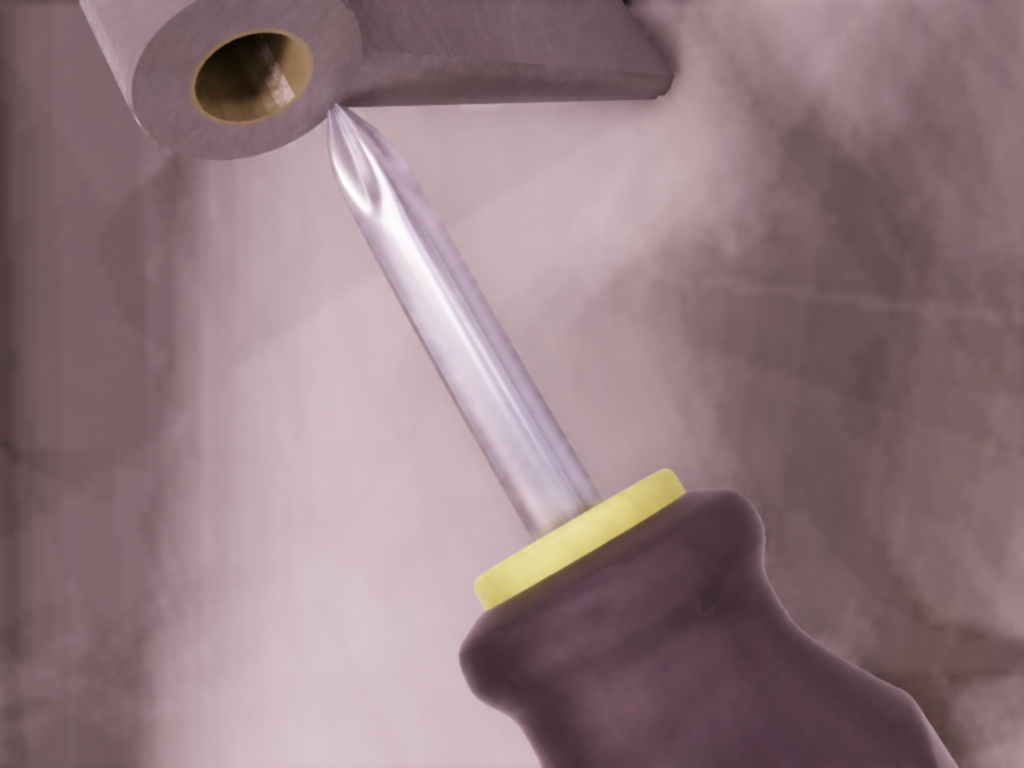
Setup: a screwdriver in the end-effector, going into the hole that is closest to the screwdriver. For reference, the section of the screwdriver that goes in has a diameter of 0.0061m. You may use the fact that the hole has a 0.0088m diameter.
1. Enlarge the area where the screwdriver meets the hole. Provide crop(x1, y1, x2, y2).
crop(20, 0, 520, 500)
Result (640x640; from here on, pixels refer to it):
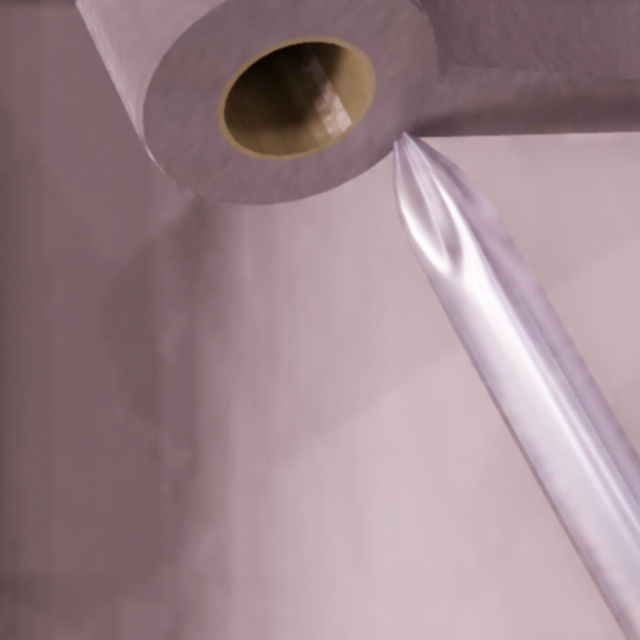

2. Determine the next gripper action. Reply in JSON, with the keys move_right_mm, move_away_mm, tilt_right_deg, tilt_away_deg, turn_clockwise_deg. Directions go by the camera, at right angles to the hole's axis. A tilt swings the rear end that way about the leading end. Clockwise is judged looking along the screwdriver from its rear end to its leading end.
{"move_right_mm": -4.6, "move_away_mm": -6.6, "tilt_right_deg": 0, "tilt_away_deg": -3, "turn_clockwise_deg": 0}

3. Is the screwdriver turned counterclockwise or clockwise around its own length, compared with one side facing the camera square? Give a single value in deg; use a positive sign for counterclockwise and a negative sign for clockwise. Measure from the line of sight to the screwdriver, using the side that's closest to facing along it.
27
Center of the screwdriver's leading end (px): (404, 139)
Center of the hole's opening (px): (299, 101)
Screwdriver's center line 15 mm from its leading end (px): (511, 330)
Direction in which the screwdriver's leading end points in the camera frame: [-0.48, -0.85, 0.19]
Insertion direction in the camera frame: [-0.48, -0.84, 0.25]
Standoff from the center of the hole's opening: 0.0008 m
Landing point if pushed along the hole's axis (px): (399, 130)
